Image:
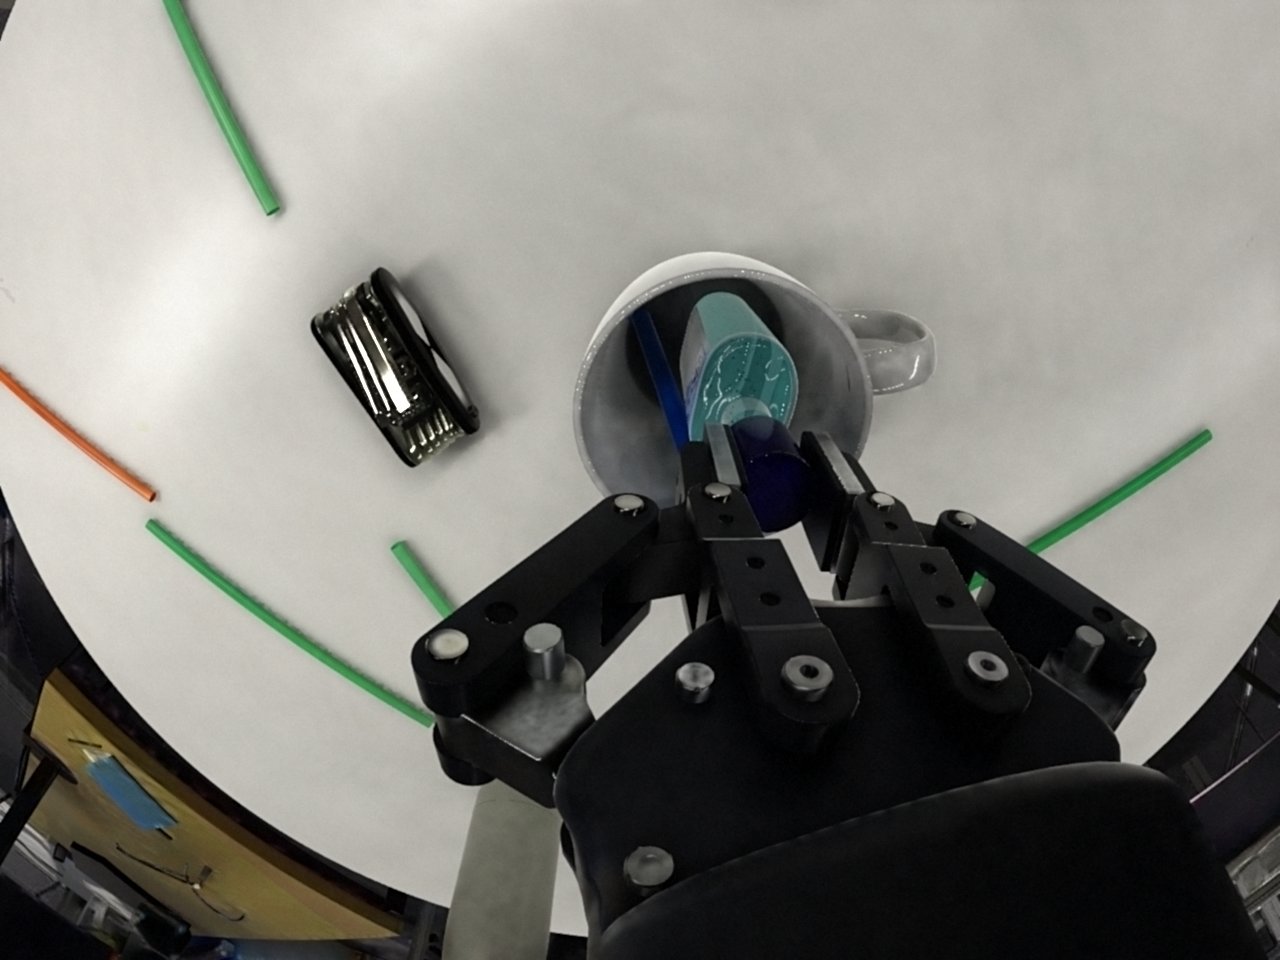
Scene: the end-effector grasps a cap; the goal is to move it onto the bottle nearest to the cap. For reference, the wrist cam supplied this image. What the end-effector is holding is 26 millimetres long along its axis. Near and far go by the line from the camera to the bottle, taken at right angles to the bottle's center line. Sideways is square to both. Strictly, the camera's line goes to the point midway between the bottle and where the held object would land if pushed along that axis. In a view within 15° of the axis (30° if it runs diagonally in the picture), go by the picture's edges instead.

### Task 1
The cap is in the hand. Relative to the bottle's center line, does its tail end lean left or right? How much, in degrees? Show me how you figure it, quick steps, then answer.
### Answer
Leading end at (756, 451)
20 mm back along its center line: (768, 483)
If it were straight, that would be at (767, 483)
The difference has a component of 1.1 px right
At about 3.86 px/mm, that's 1.1 / 3.86 = 0.3 mm
Its tail end leans asin(0.3 / 20) = 1° that way, so its leading end points left
Answer: 1 degree right

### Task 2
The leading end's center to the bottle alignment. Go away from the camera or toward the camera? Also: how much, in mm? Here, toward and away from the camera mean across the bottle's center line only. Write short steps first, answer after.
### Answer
Leading end at (756, 451), bottle at (747, 421)
Gap along the axis ≈ 12.5 mm
Pushed straight on, it lands at (750, 433)
Its miss has a component of 12.5 px away from the camera
Scale that way ≈ 3.0 px/mm
Offset = 12.5 / 3.0 = 4.2 mm
Answer: 4.2 mm toward

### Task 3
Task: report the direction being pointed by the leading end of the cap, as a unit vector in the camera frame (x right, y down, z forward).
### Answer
[0.01, -0.46, 0.89]

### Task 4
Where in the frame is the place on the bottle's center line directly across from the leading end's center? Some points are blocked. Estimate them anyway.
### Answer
(753, 438)
